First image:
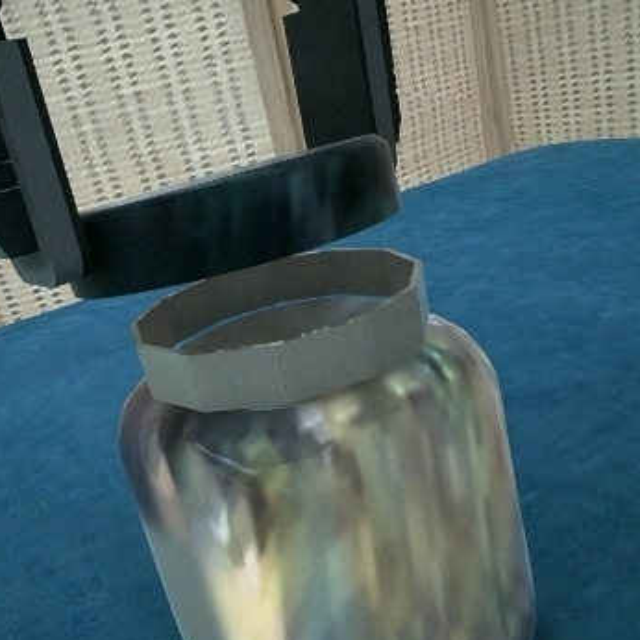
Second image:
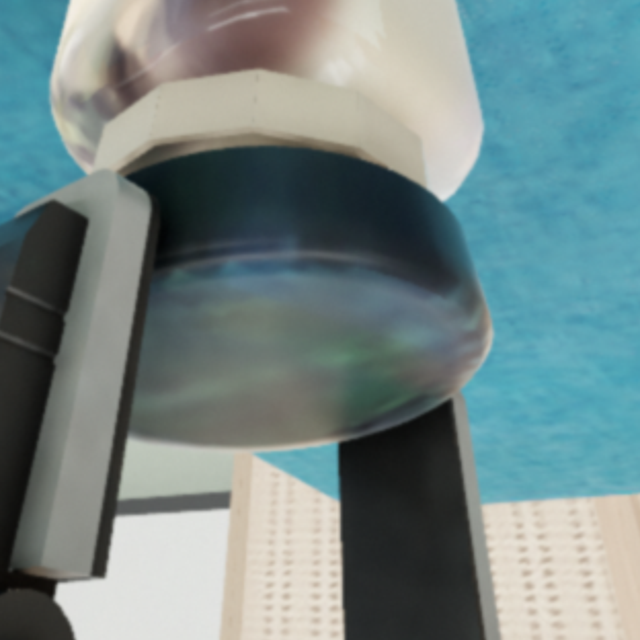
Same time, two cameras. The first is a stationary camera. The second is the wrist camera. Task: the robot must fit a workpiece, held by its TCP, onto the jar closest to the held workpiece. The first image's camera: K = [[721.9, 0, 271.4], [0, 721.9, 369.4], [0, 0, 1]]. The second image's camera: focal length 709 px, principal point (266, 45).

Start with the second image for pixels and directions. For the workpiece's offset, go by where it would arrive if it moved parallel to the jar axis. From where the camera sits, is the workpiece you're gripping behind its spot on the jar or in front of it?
In front
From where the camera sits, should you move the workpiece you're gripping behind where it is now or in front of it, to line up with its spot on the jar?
Behind
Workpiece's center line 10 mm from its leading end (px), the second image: (253, 346)
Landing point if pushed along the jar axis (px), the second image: (257, 221)
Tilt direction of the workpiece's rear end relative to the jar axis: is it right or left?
Right
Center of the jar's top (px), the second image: (259, 237)
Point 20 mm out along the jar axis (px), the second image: (250, 355)
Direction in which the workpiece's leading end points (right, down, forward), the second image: [-0.03, -0.68, 0.74]
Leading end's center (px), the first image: (235, 247)
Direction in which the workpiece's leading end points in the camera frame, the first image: [0.26, 0.92, 0.28]
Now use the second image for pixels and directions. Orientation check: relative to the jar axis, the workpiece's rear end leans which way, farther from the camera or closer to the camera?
Closer
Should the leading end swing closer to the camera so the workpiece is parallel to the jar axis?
Yes
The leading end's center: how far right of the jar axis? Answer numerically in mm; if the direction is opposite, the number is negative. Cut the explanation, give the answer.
-1
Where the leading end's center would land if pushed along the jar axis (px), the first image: (248, 298)
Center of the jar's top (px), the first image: (273, 293)
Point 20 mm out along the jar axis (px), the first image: (251, 197)
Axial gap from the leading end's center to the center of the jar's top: 11 mm
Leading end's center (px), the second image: (252, 283)
